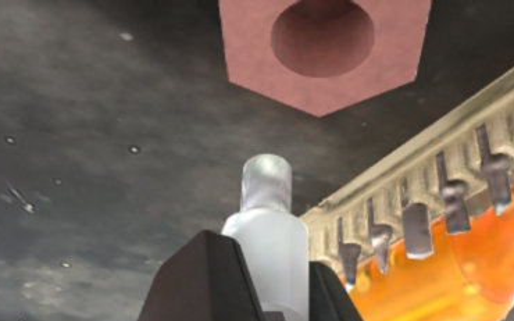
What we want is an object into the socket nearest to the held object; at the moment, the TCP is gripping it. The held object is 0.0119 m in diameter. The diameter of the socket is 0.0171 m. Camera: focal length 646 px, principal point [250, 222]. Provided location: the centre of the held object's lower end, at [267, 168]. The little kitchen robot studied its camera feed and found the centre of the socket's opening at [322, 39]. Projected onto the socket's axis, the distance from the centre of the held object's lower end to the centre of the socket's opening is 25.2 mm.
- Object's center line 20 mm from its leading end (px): [262, 289]
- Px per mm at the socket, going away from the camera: 4.8
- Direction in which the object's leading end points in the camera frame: [0.05, -0.83, 0.56]
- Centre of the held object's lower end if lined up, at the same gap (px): [323, 160]
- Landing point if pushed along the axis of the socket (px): [273, 48]
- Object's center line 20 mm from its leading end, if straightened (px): [261, 290]

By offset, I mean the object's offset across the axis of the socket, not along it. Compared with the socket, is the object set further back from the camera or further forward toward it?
Further back

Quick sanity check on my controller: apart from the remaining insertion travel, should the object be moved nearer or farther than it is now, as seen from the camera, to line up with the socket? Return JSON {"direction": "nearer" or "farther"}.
{"direction": "nearer"}

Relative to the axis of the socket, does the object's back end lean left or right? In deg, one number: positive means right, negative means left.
0

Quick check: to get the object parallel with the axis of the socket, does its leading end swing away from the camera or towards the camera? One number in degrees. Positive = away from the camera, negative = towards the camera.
-1
